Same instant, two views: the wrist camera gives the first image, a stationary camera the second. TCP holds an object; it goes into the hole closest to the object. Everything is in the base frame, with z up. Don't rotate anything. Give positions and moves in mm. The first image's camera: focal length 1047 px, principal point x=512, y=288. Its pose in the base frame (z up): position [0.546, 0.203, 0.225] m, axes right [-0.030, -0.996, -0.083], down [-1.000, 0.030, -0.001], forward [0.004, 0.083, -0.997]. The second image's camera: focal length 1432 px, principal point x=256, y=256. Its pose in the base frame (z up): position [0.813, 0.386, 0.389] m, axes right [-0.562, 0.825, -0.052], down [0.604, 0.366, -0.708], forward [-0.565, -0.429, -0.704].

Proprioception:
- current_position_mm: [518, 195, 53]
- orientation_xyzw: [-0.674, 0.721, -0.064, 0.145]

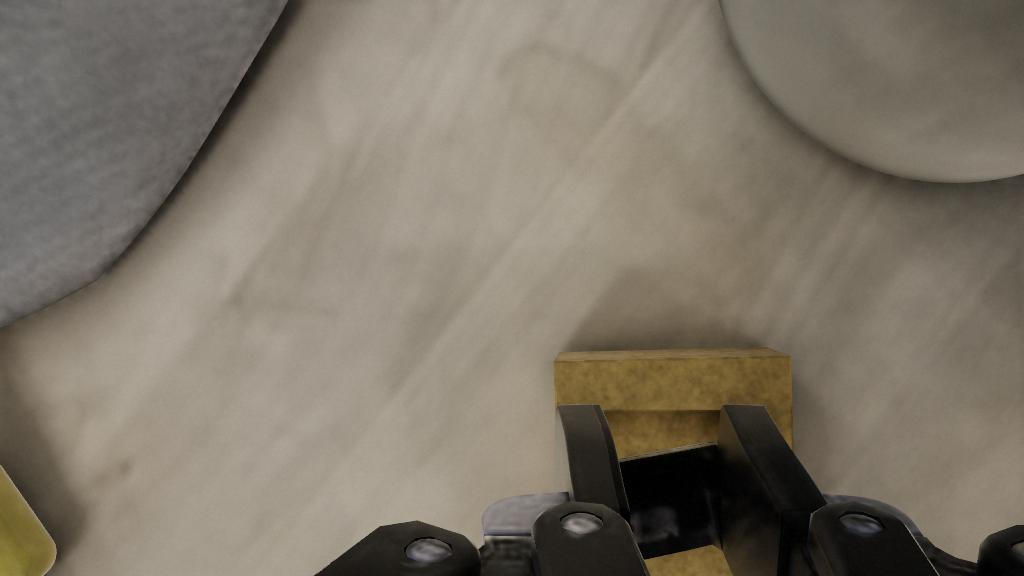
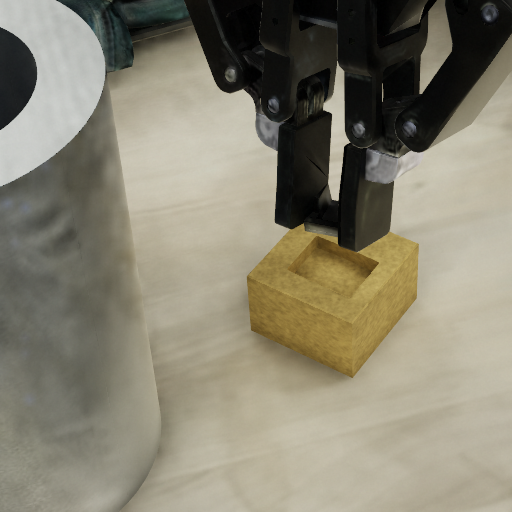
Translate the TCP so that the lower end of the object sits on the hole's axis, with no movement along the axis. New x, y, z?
[521, 192, 53]

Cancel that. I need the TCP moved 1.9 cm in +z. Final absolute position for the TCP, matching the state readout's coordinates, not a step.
[518, 195, 72]
